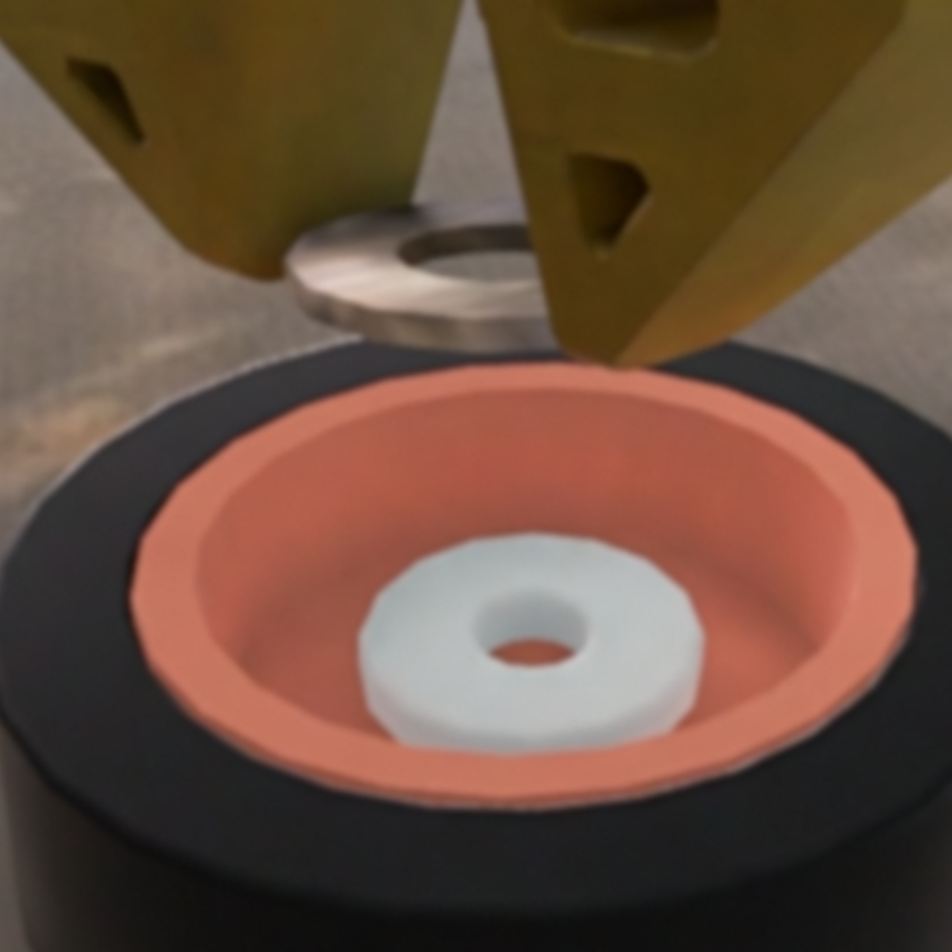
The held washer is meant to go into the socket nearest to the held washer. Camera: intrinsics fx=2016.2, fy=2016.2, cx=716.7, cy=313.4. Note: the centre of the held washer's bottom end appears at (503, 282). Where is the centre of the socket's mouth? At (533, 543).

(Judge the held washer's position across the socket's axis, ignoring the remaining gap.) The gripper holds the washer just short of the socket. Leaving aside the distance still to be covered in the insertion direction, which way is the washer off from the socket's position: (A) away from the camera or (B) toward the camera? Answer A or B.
B
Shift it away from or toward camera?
Away
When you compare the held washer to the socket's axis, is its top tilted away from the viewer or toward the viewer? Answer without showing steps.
Away
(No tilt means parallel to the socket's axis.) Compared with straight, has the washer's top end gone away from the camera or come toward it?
Away
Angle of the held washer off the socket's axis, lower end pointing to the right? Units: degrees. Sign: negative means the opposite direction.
+2
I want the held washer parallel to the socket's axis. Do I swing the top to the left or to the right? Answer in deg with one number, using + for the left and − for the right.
-2
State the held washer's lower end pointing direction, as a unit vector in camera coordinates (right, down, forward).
[-0.02, 0.95, 0.31]
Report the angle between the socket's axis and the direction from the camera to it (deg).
56°
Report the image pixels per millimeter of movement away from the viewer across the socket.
8.3
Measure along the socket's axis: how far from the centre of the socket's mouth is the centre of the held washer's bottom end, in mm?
21.4 mm
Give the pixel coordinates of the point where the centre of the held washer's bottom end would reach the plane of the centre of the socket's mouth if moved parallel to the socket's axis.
(500, 566)
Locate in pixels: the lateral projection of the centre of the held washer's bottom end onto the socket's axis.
(539, 264)
